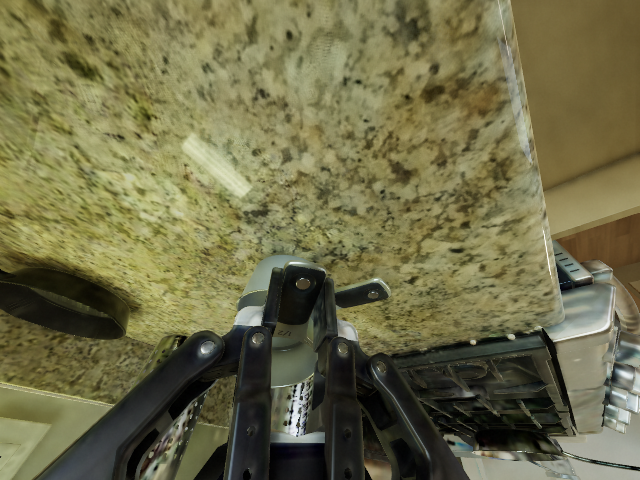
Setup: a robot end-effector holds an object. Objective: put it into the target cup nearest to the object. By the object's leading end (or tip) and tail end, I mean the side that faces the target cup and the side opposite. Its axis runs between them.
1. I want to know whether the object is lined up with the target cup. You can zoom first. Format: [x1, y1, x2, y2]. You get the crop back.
[200, 200, 390, 390]
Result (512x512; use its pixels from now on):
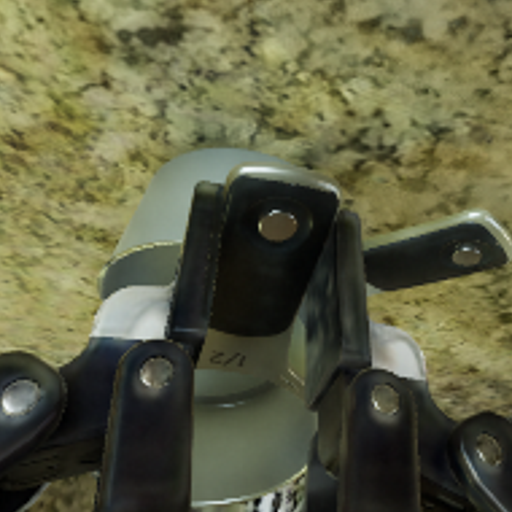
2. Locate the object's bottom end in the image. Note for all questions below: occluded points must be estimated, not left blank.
(211, 344)
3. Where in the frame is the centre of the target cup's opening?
(219, 310)
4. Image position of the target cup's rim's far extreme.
(208, 357)
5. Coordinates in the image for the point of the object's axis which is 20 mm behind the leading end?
(206, 399)
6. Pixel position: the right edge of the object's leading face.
(304, 353)
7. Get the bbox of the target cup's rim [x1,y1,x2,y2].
[101, 245, 334, 360]
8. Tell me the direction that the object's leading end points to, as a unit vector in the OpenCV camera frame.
[-0.08, -0.51, 0.86]
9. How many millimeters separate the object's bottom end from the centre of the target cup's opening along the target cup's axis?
12 mm
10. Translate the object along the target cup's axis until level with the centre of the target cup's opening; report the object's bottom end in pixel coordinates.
(219, 311)
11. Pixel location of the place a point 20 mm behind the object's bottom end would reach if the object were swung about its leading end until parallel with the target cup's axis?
(197, 406)
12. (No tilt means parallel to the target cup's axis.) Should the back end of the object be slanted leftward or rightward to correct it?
It should be slanted leftward.
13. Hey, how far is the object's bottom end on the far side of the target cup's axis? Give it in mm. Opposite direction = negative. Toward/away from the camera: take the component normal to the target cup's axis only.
1
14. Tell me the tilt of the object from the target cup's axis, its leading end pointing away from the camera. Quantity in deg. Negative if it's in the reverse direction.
14.5
